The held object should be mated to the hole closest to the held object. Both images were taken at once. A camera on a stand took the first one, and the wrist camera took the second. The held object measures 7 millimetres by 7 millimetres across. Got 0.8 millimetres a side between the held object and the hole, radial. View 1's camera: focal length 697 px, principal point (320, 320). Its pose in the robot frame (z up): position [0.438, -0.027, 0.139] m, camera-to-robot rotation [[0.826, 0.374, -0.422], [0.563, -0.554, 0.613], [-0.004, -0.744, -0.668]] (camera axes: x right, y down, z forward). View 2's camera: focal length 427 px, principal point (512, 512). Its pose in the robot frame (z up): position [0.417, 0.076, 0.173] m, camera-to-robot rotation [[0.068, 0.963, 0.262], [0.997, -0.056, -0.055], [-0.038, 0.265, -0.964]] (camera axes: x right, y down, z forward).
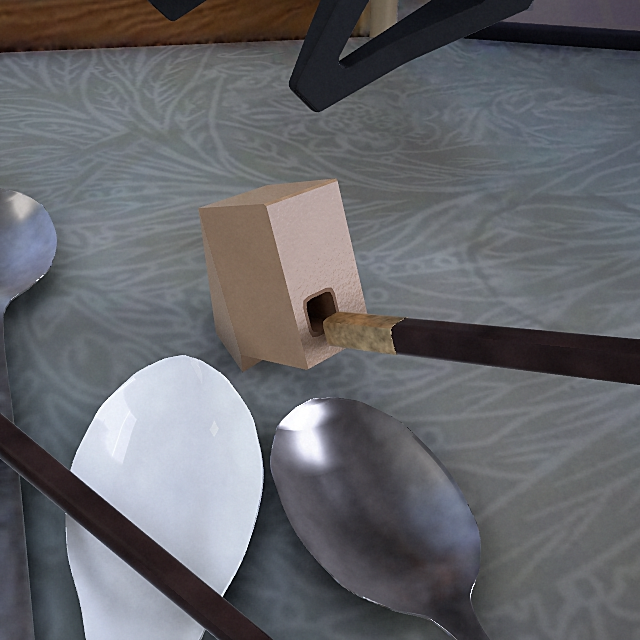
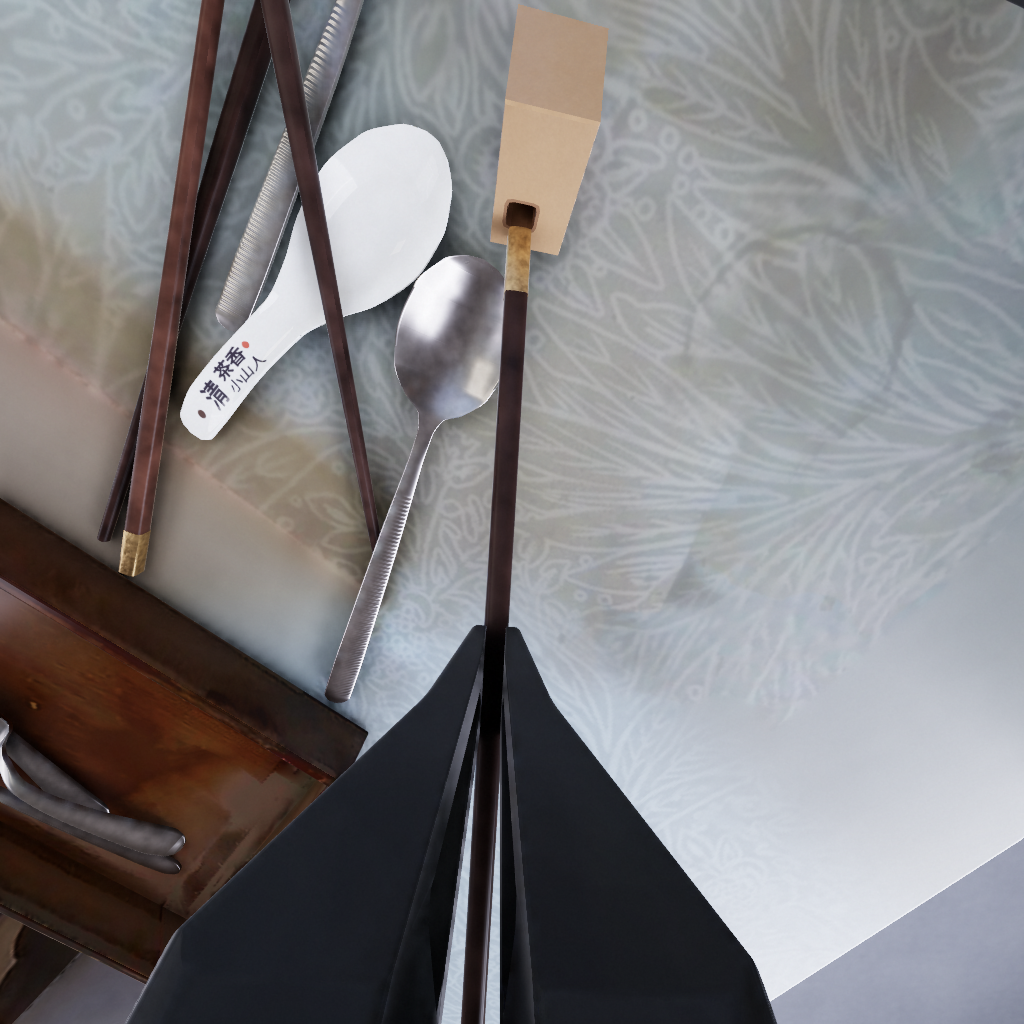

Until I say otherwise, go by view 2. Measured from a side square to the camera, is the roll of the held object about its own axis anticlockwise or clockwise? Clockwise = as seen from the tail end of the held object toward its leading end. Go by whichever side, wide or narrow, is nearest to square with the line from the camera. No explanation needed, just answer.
clockwise
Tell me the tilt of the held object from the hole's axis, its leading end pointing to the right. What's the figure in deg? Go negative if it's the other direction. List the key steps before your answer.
Leading end at (519, 233)
50 mm back along its center line: (510, 387)
If it were straight, that would be at (500, 386)
The difference has a component of 9.6 px to the right
At about 3.55 px/mm, that's 9.6 / 3.55 = 2.7 mm
Its tail end leans asin(2.7 / 50) = 3° that way, so its leading end points to the left
Answer: -3
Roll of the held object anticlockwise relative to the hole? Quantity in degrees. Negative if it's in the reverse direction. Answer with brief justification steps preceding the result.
Across its leading end, its midline runs from (507, 232) to (530, 235)
Matched to the hole, that would run from (507, 231) to (530, 235)
So it's rolled about 1° anticlockwise
Answer: 1
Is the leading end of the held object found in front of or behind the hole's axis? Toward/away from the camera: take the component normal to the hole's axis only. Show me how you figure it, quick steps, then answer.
View 2: leading end at (519, 233), hole at (520, 216)
View 1: leading end at (332, 328), hole at (322, 312)
Let g be the gap along the axis, d the offset away from view 2's camera, and s the offset to the right in view 2
s ≈ 0.2 mm
In view 2 it looks 4.3 mm out along the axis: 0.71 g + 0.71 d = 4.3
In view 1 it looks 3.5 mm across the axis (down is positive): 0.87 d - 0.5 s = 3.5
Solving: g = 1.9 mm, d = 4.1 mm
Answer: behind
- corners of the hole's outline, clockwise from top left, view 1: (304, 301), (330, 289), (338, 322), (313, 335)
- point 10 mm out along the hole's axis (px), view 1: (350, 315)
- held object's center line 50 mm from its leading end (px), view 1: (517, 348)
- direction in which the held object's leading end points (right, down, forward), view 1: [-0.68, -0.07, 0.73]
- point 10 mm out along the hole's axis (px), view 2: (517, 246)
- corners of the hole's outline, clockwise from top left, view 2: (508, 200), (537, 207), (532, 231), (504, 225)
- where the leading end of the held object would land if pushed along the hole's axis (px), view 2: (519, 228)
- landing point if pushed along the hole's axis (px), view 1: (327, 327)
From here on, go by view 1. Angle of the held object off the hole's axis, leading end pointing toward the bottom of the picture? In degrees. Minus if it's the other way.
2
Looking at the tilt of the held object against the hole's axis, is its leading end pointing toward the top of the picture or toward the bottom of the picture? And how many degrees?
down, 2 degrees
